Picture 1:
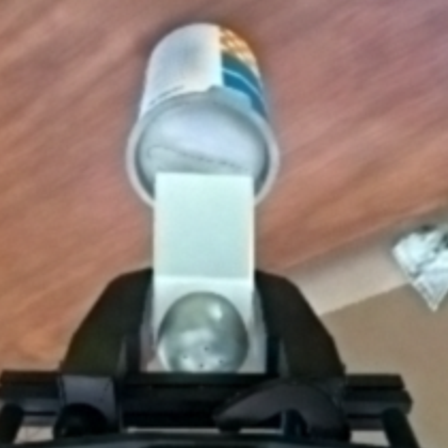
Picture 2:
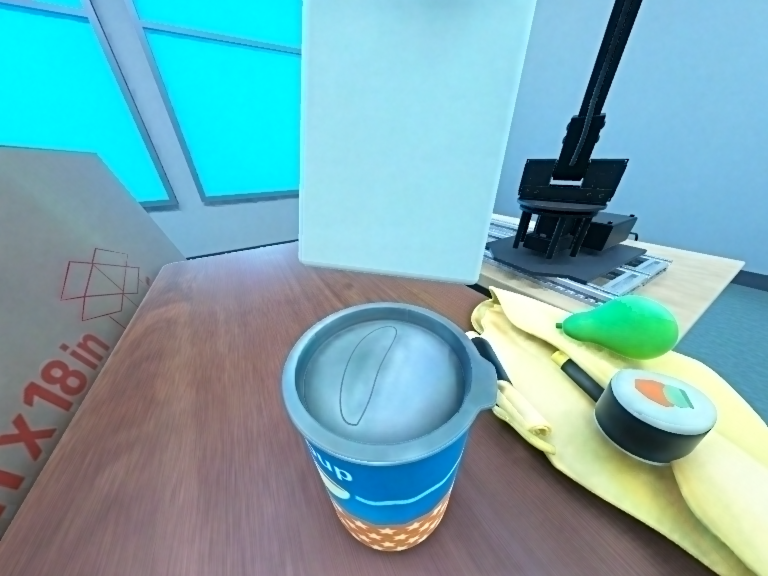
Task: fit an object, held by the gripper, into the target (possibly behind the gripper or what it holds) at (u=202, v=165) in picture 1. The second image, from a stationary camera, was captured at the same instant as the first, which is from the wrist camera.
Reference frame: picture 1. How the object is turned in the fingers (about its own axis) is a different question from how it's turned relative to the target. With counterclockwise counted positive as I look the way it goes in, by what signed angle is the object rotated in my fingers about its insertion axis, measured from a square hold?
-2.0°
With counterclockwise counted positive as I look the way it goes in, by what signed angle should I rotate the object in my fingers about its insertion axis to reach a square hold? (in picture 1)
2.0°
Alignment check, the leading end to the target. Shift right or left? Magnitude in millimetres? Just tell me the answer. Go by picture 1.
0 mm
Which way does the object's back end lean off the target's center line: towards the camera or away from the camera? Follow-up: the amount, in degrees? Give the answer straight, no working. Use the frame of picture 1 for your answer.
6.7° towards
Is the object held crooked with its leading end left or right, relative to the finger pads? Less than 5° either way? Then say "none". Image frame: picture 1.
none
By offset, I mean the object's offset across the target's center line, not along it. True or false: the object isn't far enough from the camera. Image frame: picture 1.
True
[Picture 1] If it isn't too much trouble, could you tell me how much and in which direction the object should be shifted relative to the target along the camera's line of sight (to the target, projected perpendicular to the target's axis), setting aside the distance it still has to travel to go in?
3 mm away from the camera
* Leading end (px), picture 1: [202, 216]
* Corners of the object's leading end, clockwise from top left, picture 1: [155, 170], [253, 174], [243, 256], [156, 253]
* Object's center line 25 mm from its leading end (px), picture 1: [202, 255]
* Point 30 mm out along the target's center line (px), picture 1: [201, 208]
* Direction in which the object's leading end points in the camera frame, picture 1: [0.00, -0.61, 0.79]
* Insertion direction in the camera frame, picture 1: [0.01, -0.70, 0.72]
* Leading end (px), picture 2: [390, 248]
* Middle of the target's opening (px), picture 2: [383, 353]
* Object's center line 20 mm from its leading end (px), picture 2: [400, 162]
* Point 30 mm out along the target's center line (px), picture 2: [380, 275]
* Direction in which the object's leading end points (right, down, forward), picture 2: [-0.09, 0.86, 0.49]
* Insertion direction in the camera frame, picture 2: [0.02, 0.87, 0.49]
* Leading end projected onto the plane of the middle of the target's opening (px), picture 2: [391, 354]
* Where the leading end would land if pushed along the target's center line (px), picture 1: [203, 159]
